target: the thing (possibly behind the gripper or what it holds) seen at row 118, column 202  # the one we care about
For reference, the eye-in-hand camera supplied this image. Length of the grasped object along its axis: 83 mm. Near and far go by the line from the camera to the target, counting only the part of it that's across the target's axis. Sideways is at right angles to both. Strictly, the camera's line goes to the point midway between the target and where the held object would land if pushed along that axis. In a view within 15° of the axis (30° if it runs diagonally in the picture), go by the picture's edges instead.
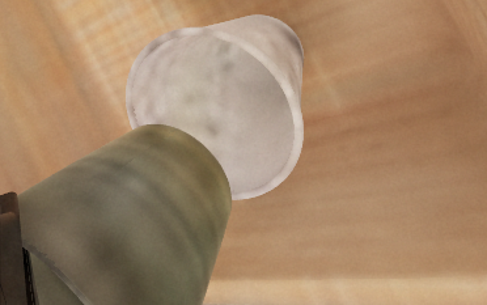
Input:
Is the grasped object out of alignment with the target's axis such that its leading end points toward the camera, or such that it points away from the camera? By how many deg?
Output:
toward, 4°
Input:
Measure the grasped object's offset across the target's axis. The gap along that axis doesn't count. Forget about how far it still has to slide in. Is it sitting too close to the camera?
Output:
No
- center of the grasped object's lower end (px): (174, 176)
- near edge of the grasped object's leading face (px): (204, 142)
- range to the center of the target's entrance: 20.3 cm
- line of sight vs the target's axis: 35°
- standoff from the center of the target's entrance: 27 mm
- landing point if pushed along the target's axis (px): (199, 146)
